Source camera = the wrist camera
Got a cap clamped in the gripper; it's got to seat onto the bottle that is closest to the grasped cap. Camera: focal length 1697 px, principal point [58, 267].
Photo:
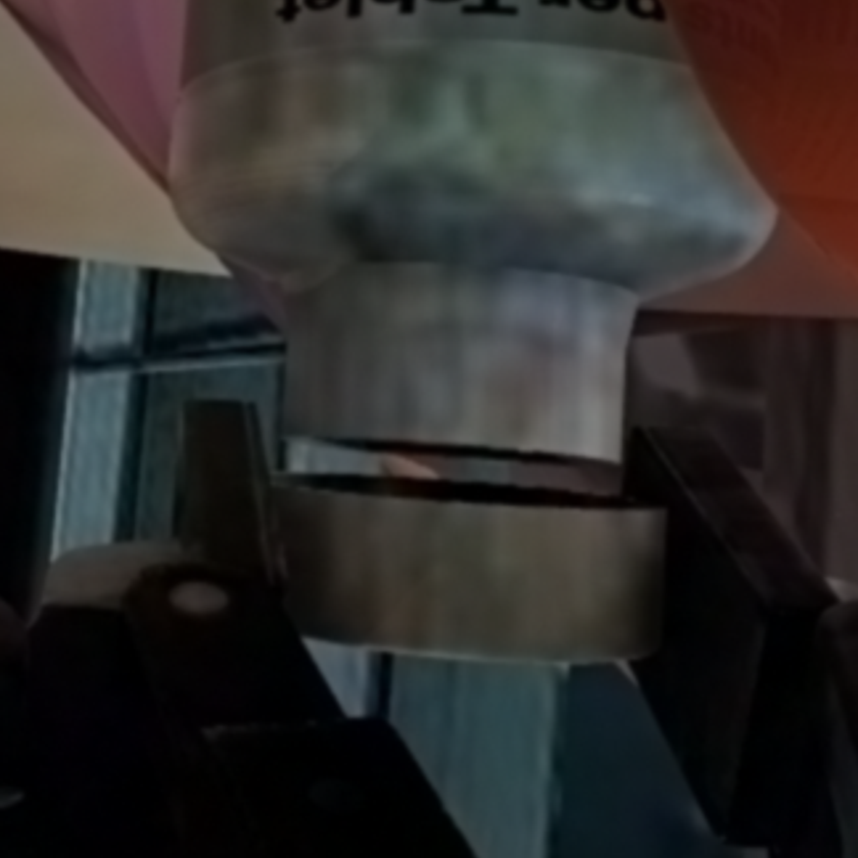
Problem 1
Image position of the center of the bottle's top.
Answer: [447, 451]
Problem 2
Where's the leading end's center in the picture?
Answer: [446, 489]
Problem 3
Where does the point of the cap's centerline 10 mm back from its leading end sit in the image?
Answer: [441, 596]
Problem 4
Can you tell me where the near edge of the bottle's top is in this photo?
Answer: [447, 443]
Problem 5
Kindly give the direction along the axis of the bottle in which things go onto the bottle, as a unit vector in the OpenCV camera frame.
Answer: [0.09, -0.99, 0.14]
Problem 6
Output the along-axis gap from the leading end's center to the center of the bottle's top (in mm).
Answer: 3.4 mm
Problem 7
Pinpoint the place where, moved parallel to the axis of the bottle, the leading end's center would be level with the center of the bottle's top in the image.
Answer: [448, 453]
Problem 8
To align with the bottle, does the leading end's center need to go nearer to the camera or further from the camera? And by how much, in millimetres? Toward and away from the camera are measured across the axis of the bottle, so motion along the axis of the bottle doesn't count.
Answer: Unclear from this view: somewhere between 18.0 mm nearer and 3.0 mm further. A closer look or another angle would help.
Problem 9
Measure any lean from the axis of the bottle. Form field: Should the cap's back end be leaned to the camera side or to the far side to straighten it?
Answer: The back end should be leaned 5° to the camera side.
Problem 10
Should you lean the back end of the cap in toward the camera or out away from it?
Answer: toward
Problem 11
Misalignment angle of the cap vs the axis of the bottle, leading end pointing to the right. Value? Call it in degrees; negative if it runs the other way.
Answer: -1
